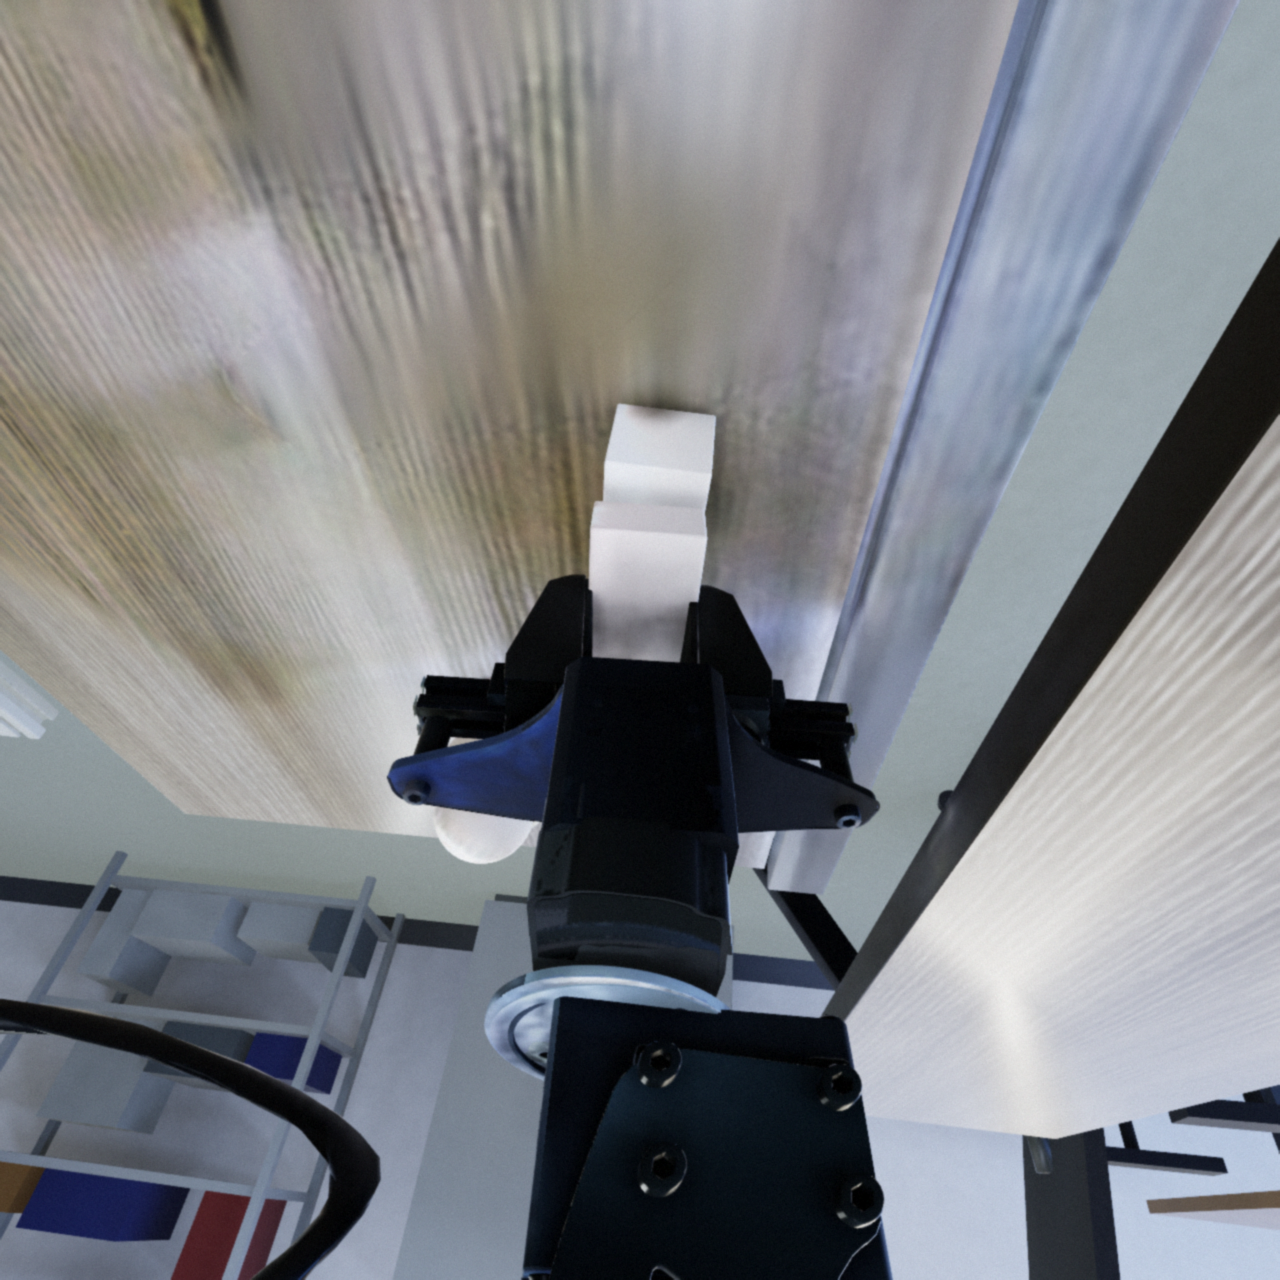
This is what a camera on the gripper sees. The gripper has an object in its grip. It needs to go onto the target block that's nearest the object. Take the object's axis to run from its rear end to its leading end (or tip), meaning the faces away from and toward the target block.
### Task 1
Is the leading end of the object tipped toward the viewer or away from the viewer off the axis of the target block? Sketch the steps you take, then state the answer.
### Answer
If it were straight, the object would be seen about 47° from end-on
It's seen about 35° from end-on
Its rear end leans 47 - 35 = 12° toward the viewer, so its leading end points away from the viewer
=> away
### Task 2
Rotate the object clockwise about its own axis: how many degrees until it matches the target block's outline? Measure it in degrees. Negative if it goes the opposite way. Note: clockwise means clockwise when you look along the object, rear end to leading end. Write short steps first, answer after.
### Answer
Across its leading end, its midline runs from [591, 592] to [692, 599]
Matched to the target block, that would run from [591, 591] to [692, 600]
So it's rolled about 2° anticlockwise
=> +2
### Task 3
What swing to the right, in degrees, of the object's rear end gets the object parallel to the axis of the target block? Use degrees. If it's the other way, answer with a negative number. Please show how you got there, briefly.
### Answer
Leading end at [642, 595]
10 mm back along its center line: [641, 616]
If it were straight, that would be at [638, 621]
The difference has a component of 2.2 px to the right
At about 3.62 px/mm, that's 2.2 / 3.62 = 0.6 mm
Its rear end leans asin(0.6 / 10) = 3° that way, so its leading end points to the left
=> -3
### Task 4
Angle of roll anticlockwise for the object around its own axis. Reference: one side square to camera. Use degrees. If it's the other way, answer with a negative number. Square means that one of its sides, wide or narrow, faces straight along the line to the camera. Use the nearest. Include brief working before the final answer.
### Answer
Across its leading end, its midline runs from [591, 592] to [692, 599]
Square to the camera, that would run from [591, 593] to [692, 597]
So it's rolled about 2° clockwise
=> -2
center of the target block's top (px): [649, 548]
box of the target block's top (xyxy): [598, 461, 712, 618]
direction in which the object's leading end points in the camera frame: [0.02, -0.62, 0.78]
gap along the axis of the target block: 19.8 mm
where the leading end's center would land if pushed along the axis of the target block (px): [648, 548]
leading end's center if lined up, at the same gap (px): [642, 595]
